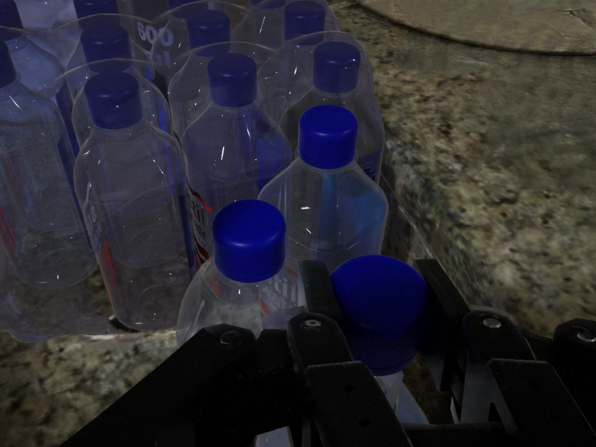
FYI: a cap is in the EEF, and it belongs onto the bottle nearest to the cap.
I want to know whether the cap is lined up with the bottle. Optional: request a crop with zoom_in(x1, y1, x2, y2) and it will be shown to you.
zoom_in(300, 210, 510, 420)
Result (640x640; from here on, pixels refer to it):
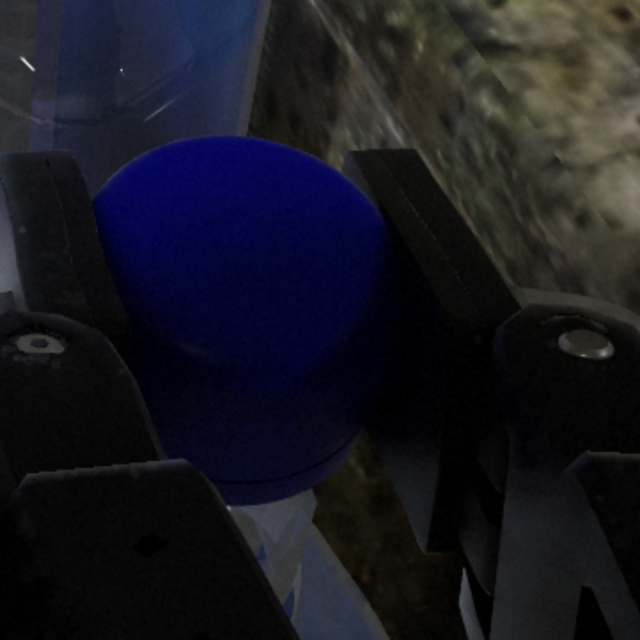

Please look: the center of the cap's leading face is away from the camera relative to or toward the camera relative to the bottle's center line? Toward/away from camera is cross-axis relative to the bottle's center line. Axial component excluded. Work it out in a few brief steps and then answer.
Bottom at (216,374), bottle at (196,480)
Gap along the axis ≈ 13.3 mm
Pushed straight on, it lands at (201,453)
Its miss has a component of 27.4 px away from the camera
Scale that way ≈ 8.39 px/mm
Offset = 27.4 / 8.39 = 3.3 mm
=> away

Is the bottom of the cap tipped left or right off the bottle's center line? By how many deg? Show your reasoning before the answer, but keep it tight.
Bottom at (216,374)
20 mm back along its center line: (243,240)
If it were straight, that would be at (242,239)
The difference has a component of 1.1 px right
At about 11.45 px/mm, that's 1.1 / 11.45 = 0.1 mm
Its upper end leans asin(0.1 / 20) = 0° that way
=> 0°

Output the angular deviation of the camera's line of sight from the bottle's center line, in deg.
34°

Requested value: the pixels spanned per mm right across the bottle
10.1
